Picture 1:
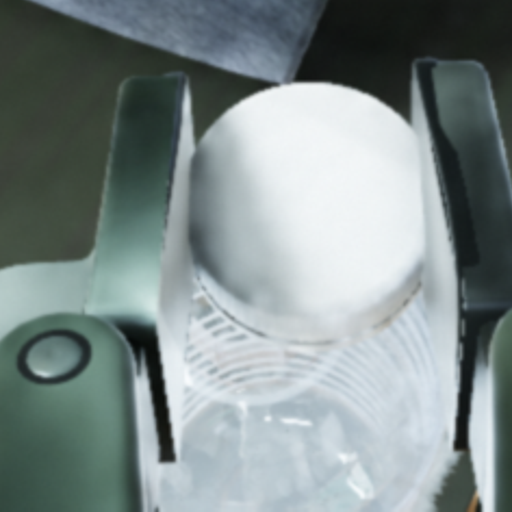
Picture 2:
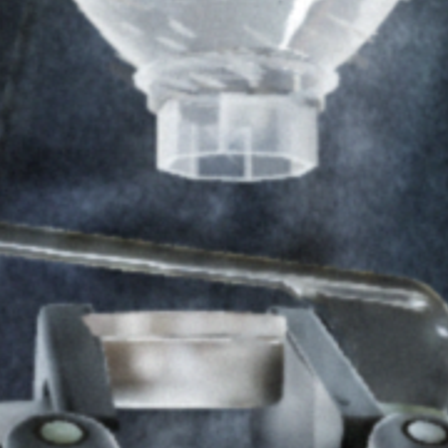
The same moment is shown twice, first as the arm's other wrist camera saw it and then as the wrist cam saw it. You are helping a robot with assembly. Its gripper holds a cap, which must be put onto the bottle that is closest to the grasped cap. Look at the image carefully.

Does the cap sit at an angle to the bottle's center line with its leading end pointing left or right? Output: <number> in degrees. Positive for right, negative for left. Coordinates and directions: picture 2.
-1
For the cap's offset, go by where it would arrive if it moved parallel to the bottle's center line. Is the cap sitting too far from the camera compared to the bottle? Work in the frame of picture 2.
No
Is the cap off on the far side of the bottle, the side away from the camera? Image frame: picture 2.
No
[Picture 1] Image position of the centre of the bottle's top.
[247, 271]
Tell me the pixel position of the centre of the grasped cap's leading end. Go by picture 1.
[311, 233]
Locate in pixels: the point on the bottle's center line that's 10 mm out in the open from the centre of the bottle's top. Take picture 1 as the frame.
[244, 244]
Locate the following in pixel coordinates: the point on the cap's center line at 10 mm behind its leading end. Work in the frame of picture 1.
[309, 198]
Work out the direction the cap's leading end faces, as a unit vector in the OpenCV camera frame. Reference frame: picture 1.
[0.01, 0.42, 0.91]
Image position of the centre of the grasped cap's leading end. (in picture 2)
[181, 317]
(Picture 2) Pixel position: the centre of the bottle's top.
[236, 166]
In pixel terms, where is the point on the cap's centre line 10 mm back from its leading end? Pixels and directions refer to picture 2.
[181, 391]
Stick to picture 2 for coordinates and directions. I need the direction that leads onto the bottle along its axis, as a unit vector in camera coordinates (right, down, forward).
[0.03, -0.99, 0.11]
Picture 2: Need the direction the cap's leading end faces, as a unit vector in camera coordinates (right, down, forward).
[0.01, -0.99, 0.10]
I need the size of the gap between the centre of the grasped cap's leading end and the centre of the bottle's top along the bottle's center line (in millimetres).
21.9 mm
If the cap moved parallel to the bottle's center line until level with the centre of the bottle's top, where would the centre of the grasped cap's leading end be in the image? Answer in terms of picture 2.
[184, 159]
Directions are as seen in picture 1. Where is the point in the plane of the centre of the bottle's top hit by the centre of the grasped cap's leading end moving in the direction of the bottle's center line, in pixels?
[311, 295]
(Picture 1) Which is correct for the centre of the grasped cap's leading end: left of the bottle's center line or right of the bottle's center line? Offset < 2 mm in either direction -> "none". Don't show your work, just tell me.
right
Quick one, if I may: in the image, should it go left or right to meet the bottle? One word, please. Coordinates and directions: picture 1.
left
